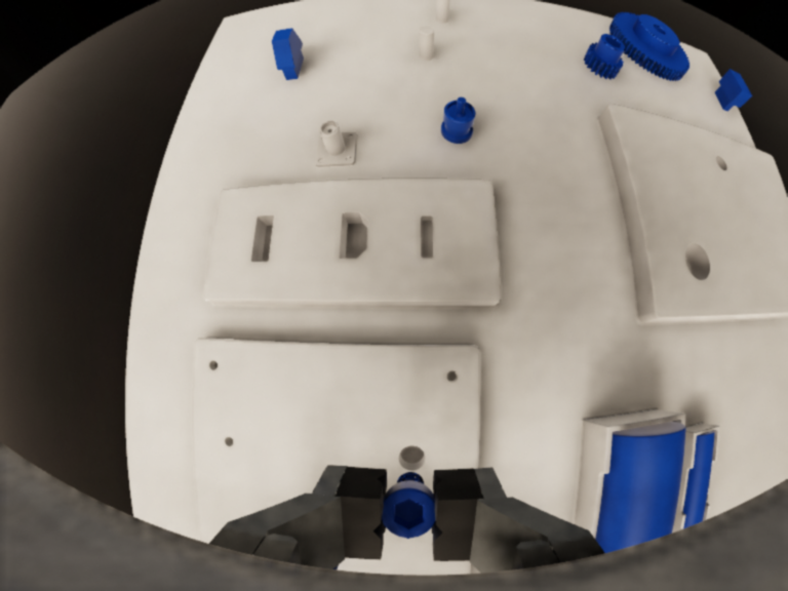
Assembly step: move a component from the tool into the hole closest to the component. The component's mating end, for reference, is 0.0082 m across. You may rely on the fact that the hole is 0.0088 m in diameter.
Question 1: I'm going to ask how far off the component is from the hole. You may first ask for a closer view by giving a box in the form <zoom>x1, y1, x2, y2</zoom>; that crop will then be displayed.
<zoom>340, 420, 460, 540</zoom>
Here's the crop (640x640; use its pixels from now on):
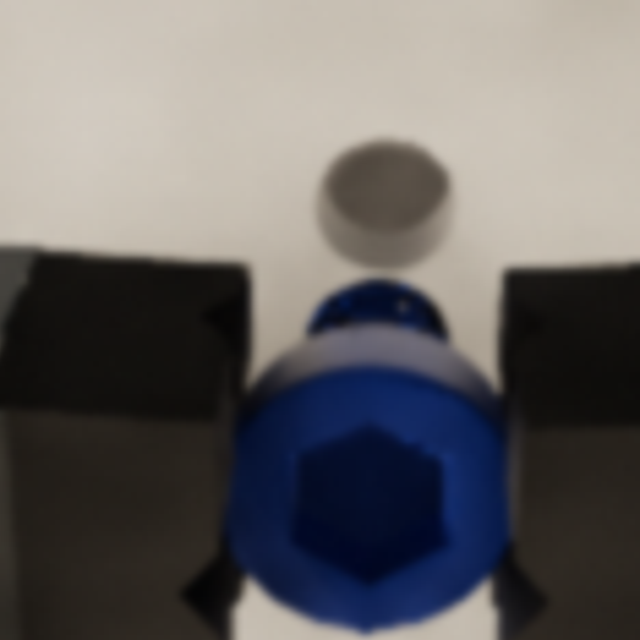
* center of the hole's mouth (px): (386,205)
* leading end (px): (377,344)
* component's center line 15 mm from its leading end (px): (373,419)
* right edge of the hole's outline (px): (455,206)
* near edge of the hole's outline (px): (387,140)
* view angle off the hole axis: 14.7°
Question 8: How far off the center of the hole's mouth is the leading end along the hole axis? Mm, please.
Unclear from nearly end-on: about 8 to 21 mm. A look from the side would settle it.
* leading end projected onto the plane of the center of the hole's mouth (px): (379,262)
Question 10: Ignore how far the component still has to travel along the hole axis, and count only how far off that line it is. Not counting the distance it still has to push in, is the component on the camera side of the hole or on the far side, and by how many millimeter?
On the far side, 4.0 mm.
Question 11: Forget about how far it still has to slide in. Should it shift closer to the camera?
Yes
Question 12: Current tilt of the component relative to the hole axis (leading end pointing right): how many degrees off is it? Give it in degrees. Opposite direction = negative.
0.3
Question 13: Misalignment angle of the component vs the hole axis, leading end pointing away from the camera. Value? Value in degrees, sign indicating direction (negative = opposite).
4.1
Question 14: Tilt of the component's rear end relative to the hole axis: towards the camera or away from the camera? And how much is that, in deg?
4.1° towards
